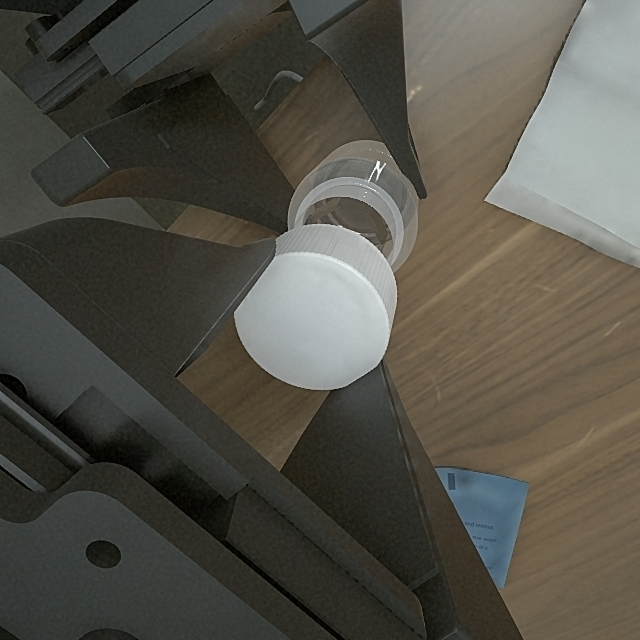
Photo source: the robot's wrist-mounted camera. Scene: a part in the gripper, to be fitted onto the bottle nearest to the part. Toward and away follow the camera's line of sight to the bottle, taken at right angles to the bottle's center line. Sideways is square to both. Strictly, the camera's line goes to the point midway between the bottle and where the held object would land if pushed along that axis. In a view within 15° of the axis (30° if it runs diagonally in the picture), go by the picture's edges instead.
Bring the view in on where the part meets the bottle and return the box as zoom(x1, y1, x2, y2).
zoom(170, 170, 440, 440)
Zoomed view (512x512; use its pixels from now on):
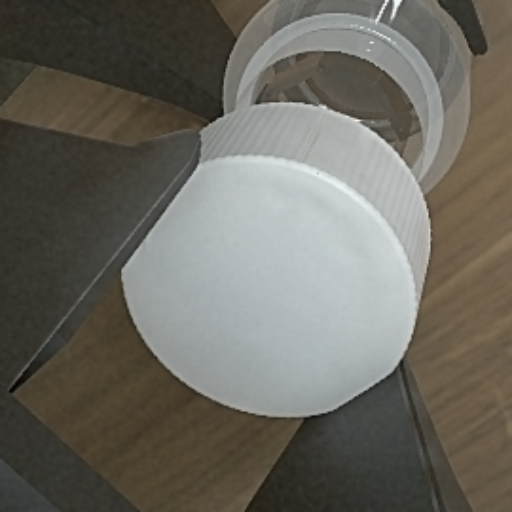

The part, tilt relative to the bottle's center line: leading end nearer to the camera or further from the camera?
Nearer

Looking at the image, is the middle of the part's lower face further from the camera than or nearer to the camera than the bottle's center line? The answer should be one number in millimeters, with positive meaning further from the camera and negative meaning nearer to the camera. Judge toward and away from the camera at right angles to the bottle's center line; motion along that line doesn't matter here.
1.9

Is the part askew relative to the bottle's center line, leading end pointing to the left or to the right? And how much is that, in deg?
1° right

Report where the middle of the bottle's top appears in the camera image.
(326, 144)

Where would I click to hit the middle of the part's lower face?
(294, 231)

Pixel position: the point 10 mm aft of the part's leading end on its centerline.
(278, 266)

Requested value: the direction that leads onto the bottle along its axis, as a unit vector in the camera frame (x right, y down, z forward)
[0.17, -0.43, 0.89]

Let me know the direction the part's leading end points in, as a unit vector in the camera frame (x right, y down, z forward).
[0.21, -0.50, 0.84]

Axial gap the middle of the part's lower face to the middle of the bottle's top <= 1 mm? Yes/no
No

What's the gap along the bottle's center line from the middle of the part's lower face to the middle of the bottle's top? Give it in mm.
32.1 mm

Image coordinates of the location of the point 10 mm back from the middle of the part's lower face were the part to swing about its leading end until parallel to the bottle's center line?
(281, 261)

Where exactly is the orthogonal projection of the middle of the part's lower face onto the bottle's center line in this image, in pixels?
(295, 217)

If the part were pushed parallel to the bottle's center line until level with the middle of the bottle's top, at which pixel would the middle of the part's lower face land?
(325, 156)
